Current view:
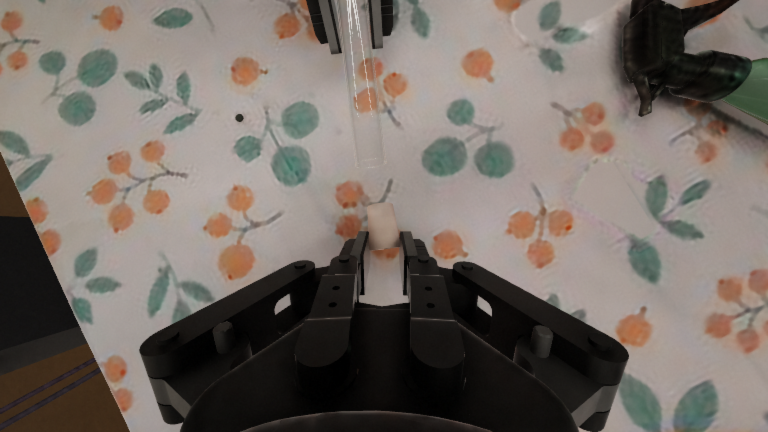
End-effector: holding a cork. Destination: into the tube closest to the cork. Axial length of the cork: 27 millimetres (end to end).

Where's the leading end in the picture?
(380, 205)

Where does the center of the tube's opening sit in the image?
(371, 164)

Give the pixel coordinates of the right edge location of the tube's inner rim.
(384, 162)

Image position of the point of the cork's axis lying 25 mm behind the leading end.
(384, 245)

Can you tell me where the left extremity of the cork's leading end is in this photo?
(367, 206)

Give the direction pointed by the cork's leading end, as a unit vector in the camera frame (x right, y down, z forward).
[-0.12, -0.98, 0.14]

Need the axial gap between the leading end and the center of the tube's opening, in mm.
25.8 mm

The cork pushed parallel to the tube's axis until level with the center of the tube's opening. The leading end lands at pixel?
(375, 164)

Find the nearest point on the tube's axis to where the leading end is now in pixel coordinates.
(375, 205)

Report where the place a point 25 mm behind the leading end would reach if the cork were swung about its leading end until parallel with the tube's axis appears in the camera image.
(384, 245)

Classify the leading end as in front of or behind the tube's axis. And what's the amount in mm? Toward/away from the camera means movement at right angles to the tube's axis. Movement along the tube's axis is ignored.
Can't tell exactly from this view: probably between 3.0 mm in front and 7.0 mm behind. I'd look again from closer, or from another side.

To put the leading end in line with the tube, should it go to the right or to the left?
left

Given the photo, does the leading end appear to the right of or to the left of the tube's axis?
right

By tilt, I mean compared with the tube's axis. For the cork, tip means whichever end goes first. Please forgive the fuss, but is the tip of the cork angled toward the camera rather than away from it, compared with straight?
No

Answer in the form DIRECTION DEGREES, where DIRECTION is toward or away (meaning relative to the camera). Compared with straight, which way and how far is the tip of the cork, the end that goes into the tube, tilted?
away 5

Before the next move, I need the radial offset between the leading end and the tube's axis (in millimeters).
2.6 mm
